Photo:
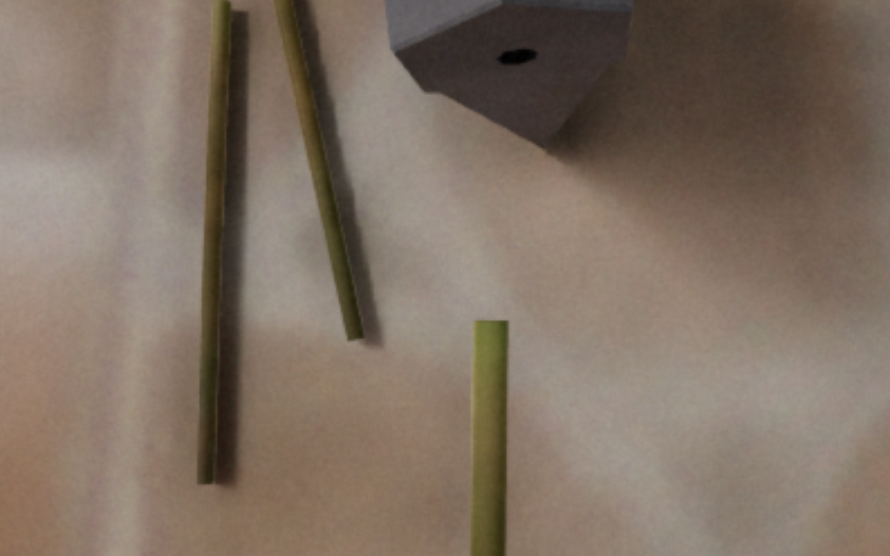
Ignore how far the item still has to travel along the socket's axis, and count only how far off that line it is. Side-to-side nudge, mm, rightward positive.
6.8 mm
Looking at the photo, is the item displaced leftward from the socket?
Yes
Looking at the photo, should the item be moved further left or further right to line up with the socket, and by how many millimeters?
Further right, 6.8 mm
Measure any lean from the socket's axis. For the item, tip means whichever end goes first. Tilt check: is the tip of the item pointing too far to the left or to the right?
right
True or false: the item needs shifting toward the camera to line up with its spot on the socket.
False
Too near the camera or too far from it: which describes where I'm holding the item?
Too near the camera.
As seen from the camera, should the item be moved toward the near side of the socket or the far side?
far
